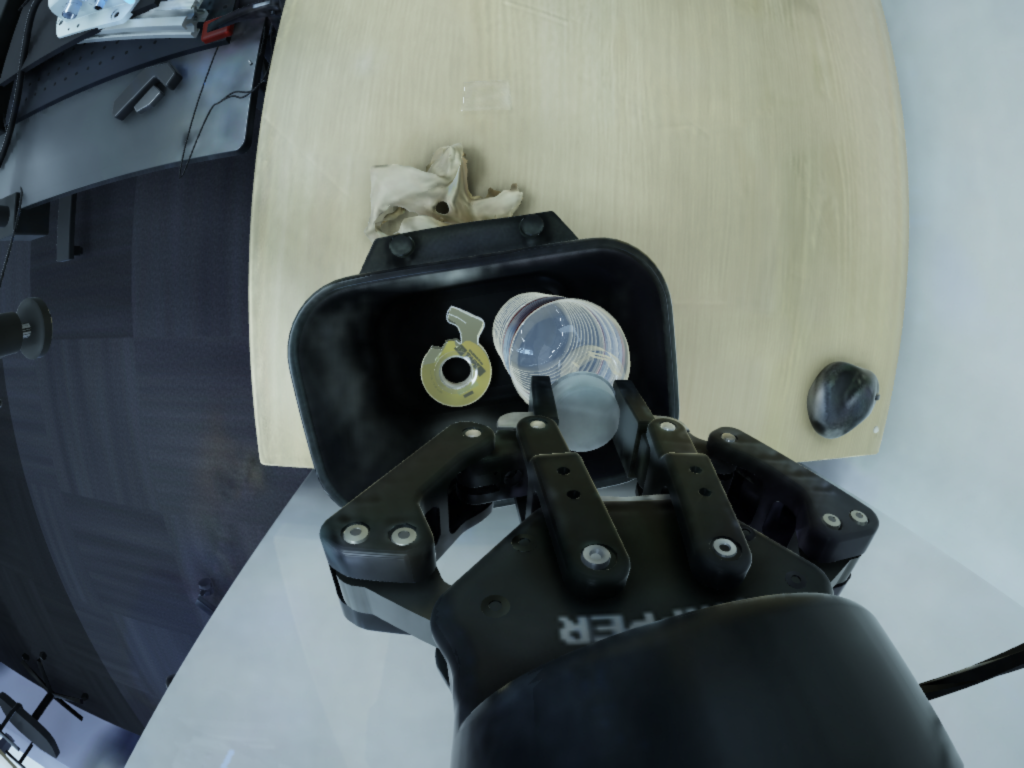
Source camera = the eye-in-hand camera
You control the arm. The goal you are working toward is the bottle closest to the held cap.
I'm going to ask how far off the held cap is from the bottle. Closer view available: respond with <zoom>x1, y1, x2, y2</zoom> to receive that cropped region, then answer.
<zoom>470, 280, 650, 460</zoom>
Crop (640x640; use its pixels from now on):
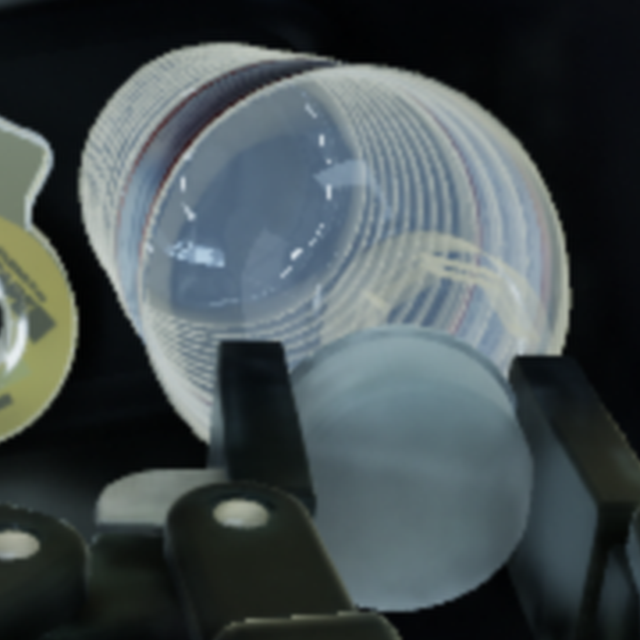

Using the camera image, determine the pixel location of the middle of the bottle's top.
(452,356)

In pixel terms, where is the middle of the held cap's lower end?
(391,449)

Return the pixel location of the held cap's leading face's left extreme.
(256,447)

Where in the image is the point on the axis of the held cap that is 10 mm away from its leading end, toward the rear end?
(404,492)

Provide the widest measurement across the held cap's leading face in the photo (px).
270

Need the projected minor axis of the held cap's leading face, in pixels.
238

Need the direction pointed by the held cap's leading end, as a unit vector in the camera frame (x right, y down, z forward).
[0.00, -0.39, 0.92]

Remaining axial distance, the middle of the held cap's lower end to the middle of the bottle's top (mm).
15.9 mm

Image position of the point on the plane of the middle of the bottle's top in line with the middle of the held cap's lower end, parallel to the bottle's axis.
(356,412)

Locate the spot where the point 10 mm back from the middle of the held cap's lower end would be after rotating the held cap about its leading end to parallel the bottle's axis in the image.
(416,476)

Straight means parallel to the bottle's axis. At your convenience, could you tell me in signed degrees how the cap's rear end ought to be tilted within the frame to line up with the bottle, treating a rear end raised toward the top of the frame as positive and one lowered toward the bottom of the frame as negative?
+10.0°

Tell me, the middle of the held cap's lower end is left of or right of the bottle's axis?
Left

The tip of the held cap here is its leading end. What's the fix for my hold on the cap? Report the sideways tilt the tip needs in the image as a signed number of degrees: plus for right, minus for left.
-6.0°

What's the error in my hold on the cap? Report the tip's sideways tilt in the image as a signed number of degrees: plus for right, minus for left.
6.0°

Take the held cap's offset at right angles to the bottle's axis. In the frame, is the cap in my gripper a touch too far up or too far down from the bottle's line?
down
